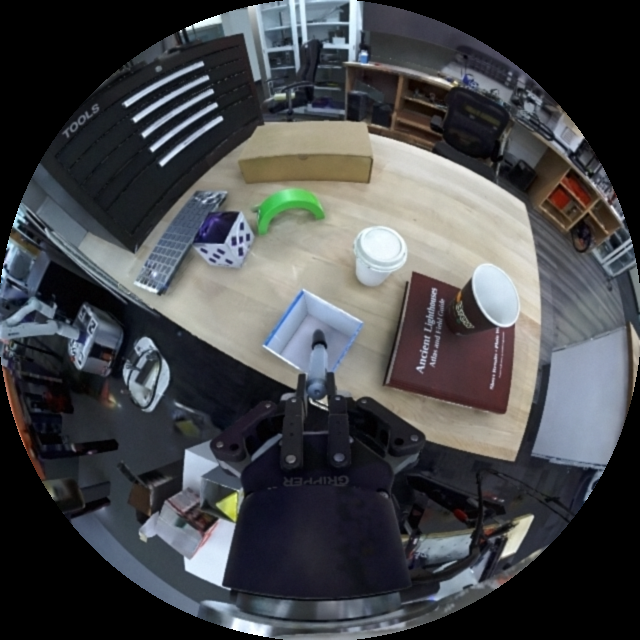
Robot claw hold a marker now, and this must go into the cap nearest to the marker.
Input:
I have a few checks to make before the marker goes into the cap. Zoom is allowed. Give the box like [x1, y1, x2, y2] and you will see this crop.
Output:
[280, 310, 380, 410]
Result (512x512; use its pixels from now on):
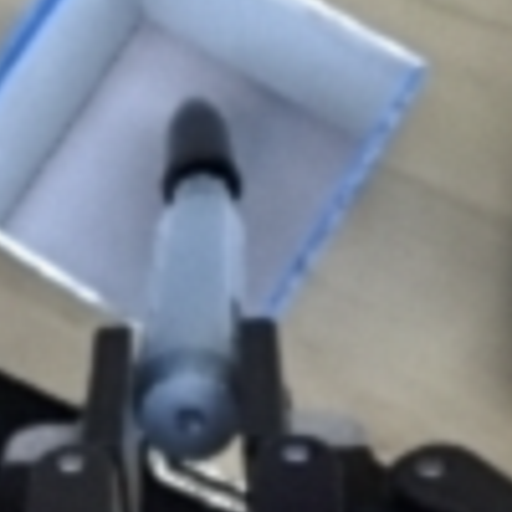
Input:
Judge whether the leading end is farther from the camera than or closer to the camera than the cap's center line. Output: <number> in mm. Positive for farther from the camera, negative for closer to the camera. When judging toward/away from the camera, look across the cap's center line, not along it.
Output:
-0.1
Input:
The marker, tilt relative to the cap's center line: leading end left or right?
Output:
right
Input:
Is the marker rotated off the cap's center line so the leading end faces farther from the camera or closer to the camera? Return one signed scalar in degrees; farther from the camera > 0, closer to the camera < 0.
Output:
10
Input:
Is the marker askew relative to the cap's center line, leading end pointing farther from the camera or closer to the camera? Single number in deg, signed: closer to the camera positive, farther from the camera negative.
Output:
-10
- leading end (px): [202, 202]
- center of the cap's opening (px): [202, 188]
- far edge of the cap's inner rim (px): [204, 216]
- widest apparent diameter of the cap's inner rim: 65 px
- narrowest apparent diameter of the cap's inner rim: 57 px
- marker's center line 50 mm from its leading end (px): [197, 273]
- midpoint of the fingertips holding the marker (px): [191, 371]
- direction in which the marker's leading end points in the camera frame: [0.02, -0.19, 0.98]
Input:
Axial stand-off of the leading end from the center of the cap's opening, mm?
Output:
Unclear at this size: roughly 0 to 17 mm. A closer look would settle it.
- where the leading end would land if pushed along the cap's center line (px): [201, 188]
